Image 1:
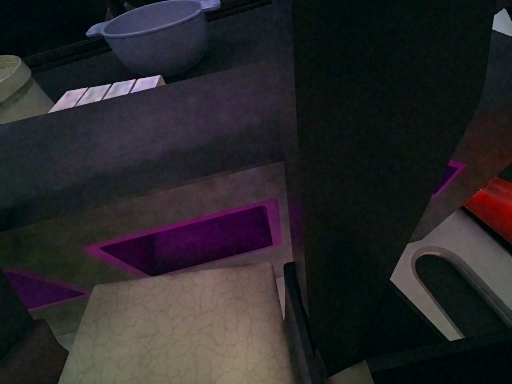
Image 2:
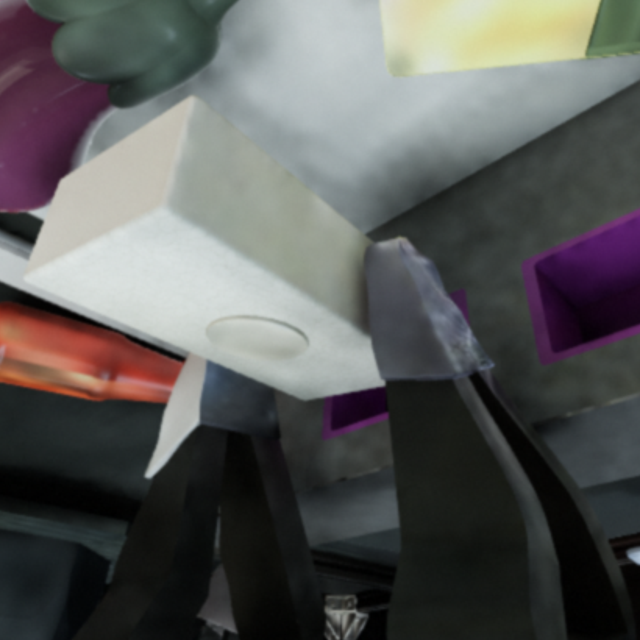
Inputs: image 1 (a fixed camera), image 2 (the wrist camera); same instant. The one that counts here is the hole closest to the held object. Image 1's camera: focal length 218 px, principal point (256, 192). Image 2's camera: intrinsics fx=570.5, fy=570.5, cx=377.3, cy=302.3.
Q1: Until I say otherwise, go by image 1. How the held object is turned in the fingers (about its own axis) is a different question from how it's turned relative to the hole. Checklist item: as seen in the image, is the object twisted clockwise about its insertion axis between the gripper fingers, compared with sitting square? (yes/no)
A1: Yes
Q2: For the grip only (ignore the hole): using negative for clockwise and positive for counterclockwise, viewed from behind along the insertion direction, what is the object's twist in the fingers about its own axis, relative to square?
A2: -7°
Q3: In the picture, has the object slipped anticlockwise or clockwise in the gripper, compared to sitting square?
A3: clockwise
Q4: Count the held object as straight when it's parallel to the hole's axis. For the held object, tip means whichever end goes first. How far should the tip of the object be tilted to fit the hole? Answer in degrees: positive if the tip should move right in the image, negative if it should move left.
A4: -6°
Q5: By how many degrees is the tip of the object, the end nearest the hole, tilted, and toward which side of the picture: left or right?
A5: 6° to the right
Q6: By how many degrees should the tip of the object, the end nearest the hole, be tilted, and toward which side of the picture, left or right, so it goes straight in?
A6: 6° to the left
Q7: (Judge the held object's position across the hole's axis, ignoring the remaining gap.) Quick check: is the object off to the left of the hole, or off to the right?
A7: It's off to the left.
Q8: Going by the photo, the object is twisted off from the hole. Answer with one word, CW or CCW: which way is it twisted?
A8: CW
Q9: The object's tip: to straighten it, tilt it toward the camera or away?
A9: Toward, by 4°.
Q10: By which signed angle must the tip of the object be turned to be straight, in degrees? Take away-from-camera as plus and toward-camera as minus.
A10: -4°
